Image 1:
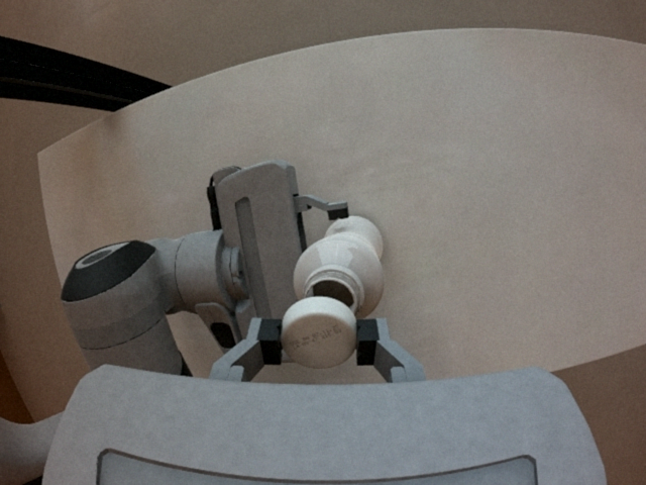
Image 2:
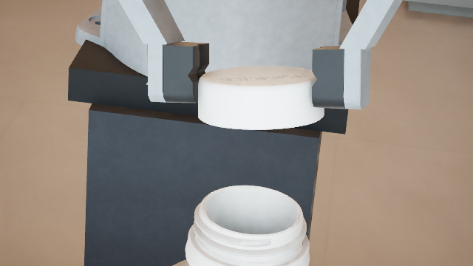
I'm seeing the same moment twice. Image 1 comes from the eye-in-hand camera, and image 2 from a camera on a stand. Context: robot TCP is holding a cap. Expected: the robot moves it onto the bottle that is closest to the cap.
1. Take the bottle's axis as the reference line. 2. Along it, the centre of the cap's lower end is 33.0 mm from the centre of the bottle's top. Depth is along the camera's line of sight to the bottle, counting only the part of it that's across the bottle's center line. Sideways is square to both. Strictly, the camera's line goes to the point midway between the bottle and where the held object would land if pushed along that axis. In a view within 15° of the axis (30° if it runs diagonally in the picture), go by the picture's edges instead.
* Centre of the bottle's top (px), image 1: (329, 303)
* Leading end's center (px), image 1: (319, 327)
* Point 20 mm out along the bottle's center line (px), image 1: (324, 317)
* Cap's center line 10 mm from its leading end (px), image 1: (319, 339)
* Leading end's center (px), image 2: (261, 116)
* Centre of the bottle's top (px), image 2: (251, 209)
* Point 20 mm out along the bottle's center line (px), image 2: (256, 153)
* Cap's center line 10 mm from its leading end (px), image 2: (260, 84)
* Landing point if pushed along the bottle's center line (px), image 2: (252, 209)
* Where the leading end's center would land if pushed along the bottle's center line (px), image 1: (329, 303)
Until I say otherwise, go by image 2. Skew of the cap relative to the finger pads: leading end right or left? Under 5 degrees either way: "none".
none
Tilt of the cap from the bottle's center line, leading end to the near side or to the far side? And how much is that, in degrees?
Near side, 13 degrees
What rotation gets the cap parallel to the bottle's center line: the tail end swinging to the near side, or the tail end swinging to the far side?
Near side
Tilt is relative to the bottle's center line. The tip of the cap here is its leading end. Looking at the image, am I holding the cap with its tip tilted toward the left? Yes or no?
No
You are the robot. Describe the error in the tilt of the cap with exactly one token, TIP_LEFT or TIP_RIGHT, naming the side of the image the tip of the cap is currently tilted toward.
TIP_RIGHT
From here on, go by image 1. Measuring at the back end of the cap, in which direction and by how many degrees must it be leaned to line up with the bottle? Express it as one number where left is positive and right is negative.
+12°
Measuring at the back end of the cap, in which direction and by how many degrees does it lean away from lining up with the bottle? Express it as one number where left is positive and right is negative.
-12°
